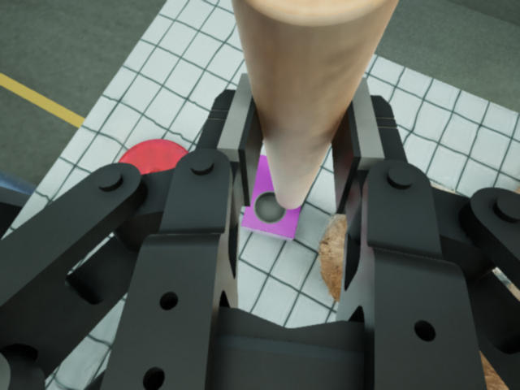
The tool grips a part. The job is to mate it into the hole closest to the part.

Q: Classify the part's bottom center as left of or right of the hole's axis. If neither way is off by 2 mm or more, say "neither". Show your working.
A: Bottom at [290, 194], hole at [270, 207]
Gap along the axis ≈ 25.3 mm
Pushed straight in, it lands at [287, 200]
Its miss has a component of 17.9 px right
Scale that way ≈ 0.98 px/mm
Offset = 17.9 / 0.98 = 18.3 mm
So: Right

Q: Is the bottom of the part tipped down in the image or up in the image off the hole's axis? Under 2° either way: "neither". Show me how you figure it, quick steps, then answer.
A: Bottom at [290, 194]
50 mm back along its center line: [291, 185]
If it were straight, that would be at [296, 180]
The difference has a component of 4.8 px down in the image
At about 1.25 px/mm, that's 4.8 / 1.25 = 3.8 mm
Its rear end leans asin(3.8 / 50) = 4° that way, so its bottom points up in the image
So: Up

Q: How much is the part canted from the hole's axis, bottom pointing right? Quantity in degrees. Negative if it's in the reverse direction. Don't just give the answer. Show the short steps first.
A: Bottom at [290, 194]
50 mm back along its center line: [291, 185]
If it were straight, that would be at [296, 180]
The difference has a component of 5.4 px left
At about 1.3 px/mm, that's 5.4 / 1.3 = 4.2 mm
Its rear end leans asin(4.2 / 50) = 5° that way, so its bottom points right
So: 5

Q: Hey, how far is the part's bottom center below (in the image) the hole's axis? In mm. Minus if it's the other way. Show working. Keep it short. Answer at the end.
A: Bottom at [290, 194], hole at [270, 207]
Gap along the axis ≈ 25.3 mm
Pushed straight in, it lands at [287, 200]
Its miss has a component of 6.6 px up in the image
Scale that way ≈ 0.96 px/mm
Offset = 6.6 / 0.96 = 6.9 mm
So: -6.9
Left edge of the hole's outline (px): [254, 207]
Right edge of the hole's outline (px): [285, 207]
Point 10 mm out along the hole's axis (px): [270, 205]
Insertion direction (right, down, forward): [0.00, 0.23, 0.97]
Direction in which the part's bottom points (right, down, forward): [0.09, 0.15, 0.98]
